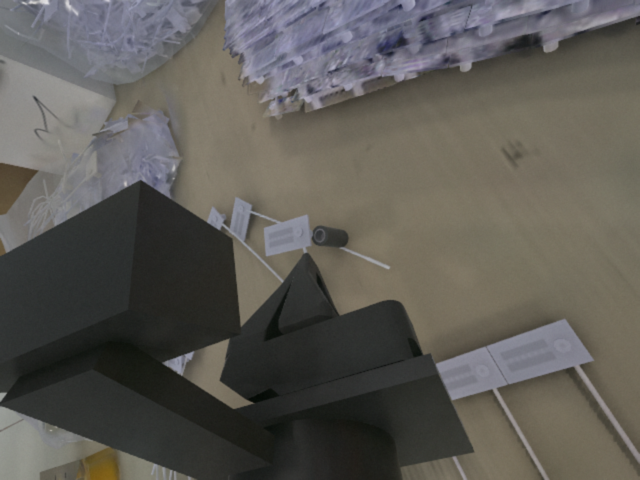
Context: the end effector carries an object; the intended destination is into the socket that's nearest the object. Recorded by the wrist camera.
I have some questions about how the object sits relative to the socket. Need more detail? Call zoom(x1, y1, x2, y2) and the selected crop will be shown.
zoom(270, 190, 370, 290)
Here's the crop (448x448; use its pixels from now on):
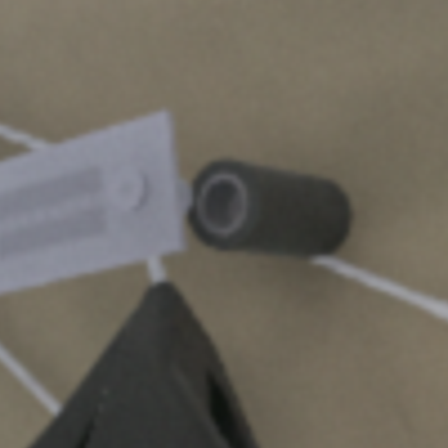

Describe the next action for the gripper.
It's lined up and straight, so push it straight in.
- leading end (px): [175, 198]
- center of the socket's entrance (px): [222, 204]
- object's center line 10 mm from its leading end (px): [134, 190]
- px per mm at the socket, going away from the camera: 5.2
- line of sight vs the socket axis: 35 degrees
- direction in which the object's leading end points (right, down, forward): [0.57, 0.10, 0.82]
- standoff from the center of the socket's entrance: 11 mm
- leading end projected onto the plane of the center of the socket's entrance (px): [220, 205]
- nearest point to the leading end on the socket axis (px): [178, 197]
